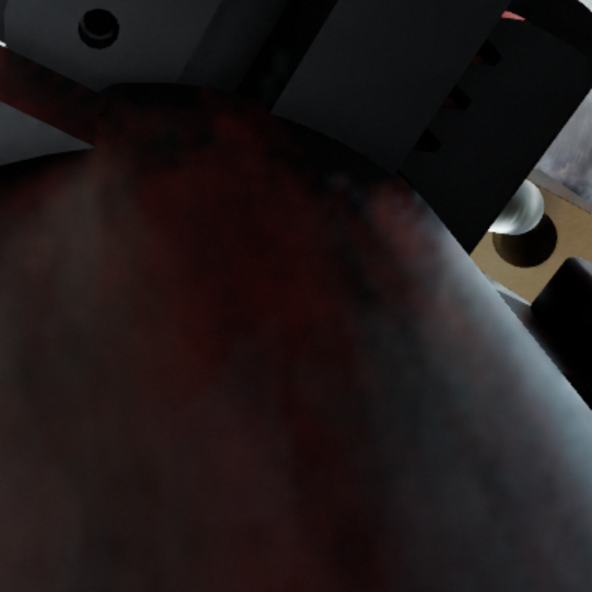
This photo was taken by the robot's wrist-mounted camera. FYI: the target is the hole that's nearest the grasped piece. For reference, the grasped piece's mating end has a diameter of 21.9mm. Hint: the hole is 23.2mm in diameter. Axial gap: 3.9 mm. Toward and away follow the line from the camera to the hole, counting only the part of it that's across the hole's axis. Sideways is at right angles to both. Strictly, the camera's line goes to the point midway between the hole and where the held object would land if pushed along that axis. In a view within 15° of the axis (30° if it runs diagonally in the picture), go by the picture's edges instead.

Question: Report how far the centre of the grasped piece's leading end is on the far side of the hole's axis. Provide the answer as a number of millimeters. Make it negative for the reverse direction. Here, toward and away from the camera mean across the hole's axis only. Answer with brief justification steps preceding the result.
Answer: Leading end at (513, 205), hole at (523, 236)
Gap along the axis ≈ 3.9 mm
Pushed straight in, it lands at (516, 207)
Its miss has a component of 19.9 px farther from the camera
Scale that way ≈ 2.76 px/mm
Offset = 19.9 / 2.76 = 7.2 mm
=> 7.2
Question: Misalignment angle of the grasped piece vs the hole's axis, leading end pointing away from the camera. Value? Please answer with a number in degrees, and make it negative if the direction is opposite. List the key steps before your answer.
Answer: Leading end at (513, 205)
10 mm back along its center line: (504, 203)
If it were straight, that would be at (503, 200)
The difference has a component of 2.6 px closer to the camera
At about 2.78 px/mm, that's 2.6 / 2.78 = 0.9 mm
Its back end leans asin(0.9 / 10) = 5° that way, so its leading end points farther from the camera
=> 5
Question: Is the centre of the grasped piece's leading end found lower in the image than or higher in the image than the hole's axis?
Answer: higher
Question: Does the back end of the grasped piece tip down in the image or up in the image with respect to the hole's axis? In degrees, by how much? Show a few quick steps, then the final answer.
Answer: Leading end at (513, 205)
10 mm back along its center line: (504, 203)
If it were straight, that would be at (503, 200)
The difference has a component of 2.0 px down in the image
At about 2.77 px/mm, that's 2.0 / 2.77 = 0.7 mm
Its back end leans asin(0.7 / 10) = 4° that way, so its leading end points up in the image
=> down, 4 degrees
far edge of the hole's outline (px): (495, 222)
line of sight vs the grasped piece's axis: 16 degrees
